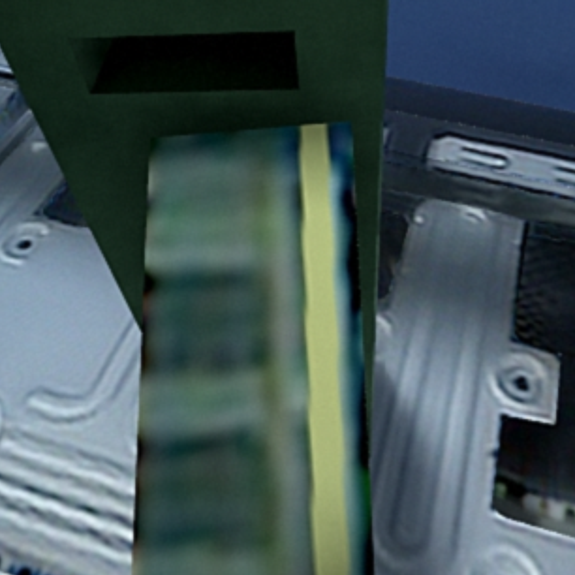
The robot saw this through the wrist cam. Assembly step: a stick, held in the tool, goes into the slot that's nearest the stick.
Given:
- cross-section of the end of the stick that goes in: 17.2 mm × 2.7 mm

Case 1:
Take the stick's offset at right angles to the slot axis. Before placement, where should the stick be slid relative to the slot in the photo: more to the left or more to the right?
It should be slid more to the left.

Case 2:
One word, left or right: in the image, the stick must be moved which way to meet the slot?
left

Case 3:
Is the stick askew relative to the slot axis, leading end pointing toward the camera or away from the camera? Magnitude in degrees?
Toward, 24 degrees

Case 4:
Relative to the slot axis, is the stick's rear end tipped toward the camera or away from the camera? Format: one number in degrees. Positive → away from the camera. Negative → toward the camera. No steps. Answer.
+24

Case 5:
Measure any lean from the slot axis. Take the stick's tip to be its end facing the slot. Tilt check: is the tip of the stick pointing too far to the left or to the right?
left

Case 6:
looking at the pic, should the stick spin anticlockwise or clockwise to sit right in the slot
clockwise

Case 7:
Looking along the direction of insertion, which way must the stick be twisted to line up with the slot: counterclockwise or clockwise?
clockwise
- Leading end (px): (252, 134)
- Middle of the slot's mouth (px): (186, 64)
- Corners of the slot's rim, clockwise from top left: (67, 38), (294, 30), (299, 89), (89, 94)
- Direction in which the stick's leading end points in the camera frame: [-0.03, -0.96, 0.27]
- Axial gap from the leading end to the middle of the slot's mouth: 9 mm
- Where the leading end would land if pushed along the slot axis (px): (261, 70)
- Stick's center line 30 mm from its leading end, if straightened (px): (197, 503)
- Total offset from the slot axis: 7 mm
